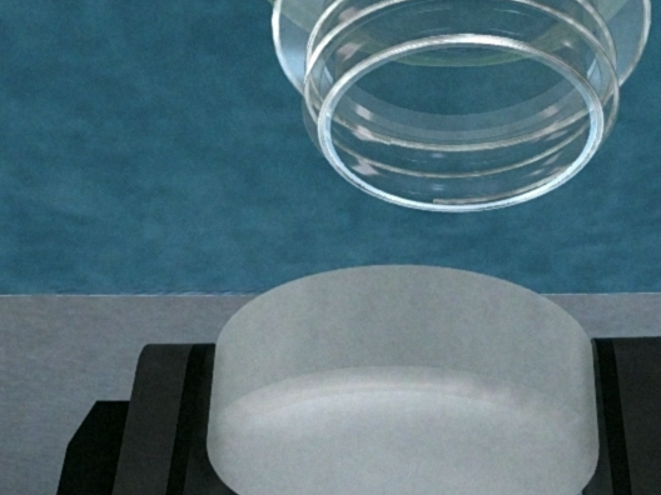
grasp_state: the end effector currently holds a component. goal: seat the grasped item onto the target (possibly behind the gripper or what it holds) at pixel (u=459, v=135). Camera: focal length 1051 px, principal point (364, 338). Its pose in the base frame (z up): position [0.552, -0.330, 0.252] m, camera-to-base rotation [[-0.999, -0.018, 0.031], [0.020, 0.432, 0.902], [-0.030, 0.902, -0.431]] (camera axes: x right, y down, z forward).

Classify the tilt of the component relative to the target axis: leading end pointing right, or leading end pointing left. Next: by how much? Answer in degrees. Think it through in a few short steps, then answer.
Leading end at (403, 369)
10 mm back along its center line: (401, 457)
If it were straight, that would be at (401, 460)
The difference has a component of 0.3 px left
At about 10.03 px/mm, that's 0.3 / 10.03 = 0.0 mm
Its tail end leans asin(0.0 / 10) = 0° that way
Answer: 0°
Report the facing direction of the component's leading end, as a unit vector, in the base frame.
[-0.01, 0.08, -1.00]
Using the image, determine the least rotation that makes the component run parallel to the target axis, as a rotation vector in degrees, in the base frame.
[-5, 0, 0]
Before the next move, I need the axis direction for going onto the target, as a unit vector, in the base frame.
[0.00, 0.00, -1.00]
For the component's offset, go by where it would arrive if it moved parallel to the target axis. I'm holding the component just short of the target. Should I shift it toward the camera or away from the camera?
I should shift it toward the camera.
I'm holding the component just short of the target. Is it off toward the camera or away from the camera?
It's off away from the camera.
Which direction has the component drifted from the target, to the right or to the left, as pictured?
It has drifted to the left.
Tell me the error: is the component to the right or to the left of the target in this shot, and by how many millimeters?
To the left, 6.0 millimeters
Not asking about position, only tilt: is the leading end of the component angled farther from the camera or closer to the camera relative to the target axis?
farther
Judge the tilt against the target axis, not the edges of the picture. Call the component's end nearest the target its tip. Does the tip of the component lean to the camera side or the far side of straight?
It leans to the far side, by 5°.
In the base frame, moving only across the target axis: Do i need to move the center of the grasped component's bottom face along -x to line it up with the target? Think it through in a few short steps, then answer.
Move right ≈ 6.0 mm, along [-1.00, -0.04, 0.00]
Move farther from the camera ≈ -2.8 mm, along [-0.04, 1.00, 0.00]
x: 6.0 × -1.0 + -2.8 × -0.04 = -5.9 mm
Answer: yes
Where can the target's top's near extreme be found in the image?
(463, 36)
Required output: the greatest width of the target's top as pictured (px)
289 px
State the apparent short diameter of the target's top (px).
174 px
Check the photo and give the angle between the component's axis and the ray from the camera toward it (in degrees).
61°
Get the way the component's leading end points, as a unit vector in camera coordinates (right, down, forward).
[0.04, -0.86, 0.51]
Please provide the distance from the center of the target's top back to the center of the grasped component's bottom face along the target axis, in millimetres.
27.6 mm
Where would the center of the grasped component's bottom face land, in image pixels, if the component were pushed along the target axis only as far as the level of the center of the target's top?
(406, 151)
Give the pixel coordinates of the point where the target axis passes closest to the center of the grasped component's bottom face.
(461, 358)
